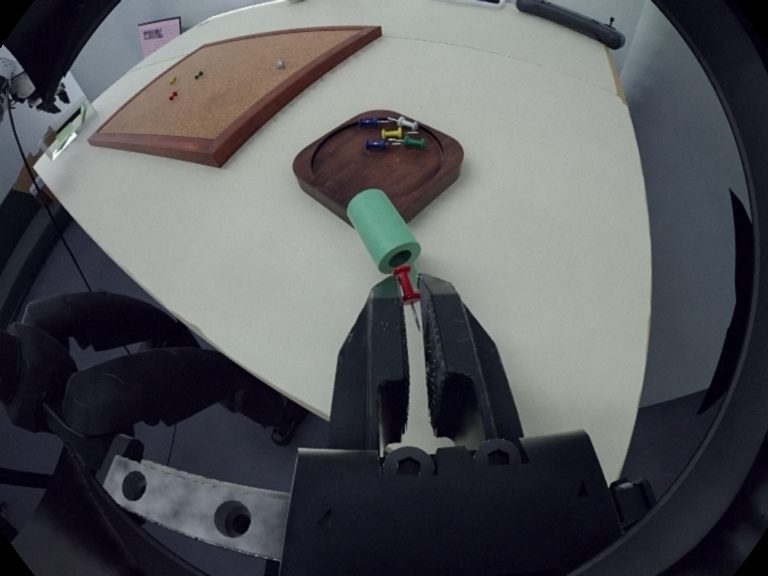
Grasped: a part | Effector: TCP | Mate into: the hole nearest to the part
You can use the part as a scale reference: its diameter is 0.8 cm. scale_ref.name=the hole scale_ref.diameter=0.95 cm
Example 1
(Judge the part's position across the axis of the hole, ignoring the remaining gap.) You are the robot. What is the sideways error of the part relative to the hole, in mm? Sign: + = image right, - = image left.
-1.5 mm

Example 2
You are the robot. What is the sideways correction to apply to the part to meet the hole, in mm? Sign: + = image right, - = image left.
+1.5 mm

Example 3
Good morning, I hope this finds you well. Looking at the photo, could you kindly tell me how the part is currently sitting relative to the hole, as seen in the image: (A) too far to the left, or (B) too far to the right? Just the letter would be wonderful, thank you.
A

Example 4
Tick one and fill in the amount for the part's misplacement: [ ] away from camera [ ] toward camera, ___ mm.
Toward camera, 2.0 mm

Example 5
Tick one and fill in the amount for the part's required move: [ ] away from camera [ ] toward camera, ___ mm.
Away from camera, 2.0 mm

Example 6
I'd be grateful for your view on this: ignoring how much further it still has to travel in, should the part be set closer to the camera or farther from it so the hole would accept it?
farther

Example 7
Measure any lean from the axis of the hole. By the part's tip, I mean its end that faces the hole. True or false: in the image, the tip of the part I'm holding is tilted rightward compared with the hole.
True

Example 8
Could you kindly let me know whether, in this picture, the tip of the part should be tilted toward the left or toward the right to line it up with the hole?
The tip should be tilted toward the left.
